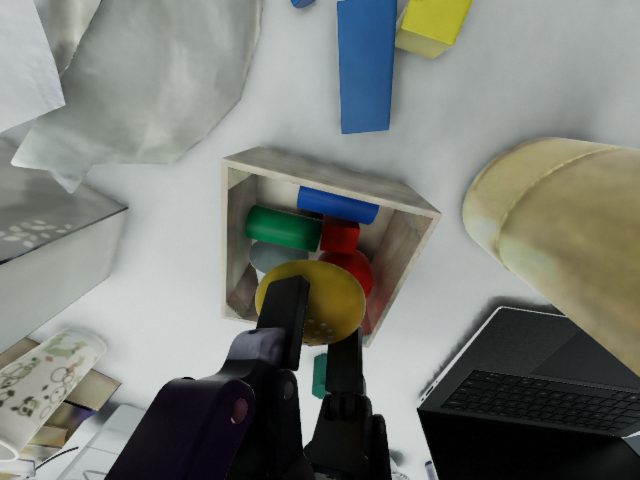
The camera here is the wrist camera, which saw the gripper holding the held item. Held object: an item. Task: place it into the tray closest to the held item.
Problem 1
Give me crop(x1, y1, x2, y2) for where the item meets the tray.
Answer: crop(120, 40, 500, 420)
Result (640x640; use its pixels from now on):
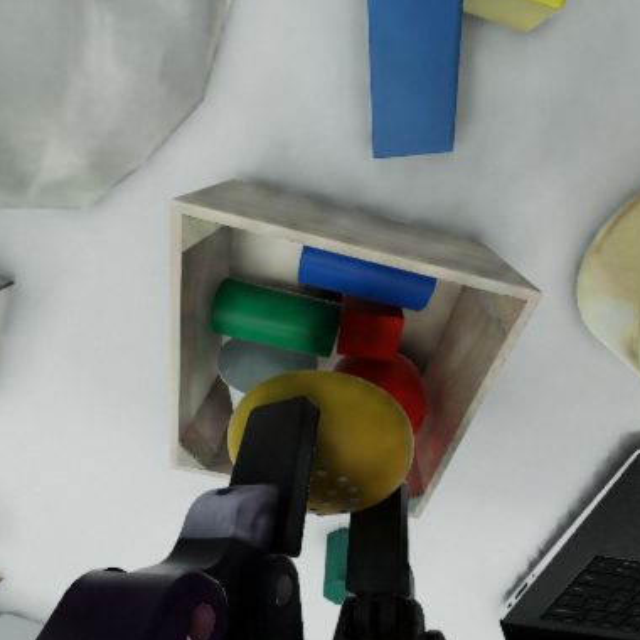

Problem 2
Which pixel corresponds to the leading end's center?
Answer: [322, 432]

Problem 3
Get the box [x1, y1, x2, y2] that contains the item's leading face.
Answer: [235, 367, 410, 480]

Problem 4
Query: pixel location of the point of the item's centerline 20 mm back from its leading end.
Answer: [316, 482]

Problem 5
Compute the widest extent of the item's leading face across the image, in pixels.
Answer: 176 px

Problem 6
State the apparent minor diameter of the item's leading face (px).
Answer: 111 px

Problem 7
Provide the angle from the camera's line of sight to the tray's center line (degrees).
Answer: 39°

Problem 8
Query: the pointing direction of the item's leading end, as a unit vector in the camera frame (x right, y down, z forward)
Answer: [0.07, -0.61, 0.79]

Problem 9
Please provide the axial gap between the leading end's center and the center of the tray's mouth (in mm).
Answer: 20 mm

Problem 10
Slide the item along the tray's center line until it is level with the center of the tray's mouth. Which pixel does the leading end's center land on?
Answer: [326, 398]

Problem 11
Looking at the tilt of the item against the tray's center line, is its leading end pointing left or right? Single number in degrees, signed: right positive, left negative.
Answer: 0

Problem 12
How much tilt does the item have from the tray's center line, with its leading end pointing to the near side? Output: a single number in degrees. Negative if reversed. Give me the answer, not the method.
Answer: 8

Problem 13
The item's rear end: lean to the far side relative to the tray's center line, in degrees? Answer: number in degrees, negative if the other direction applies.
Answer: 8
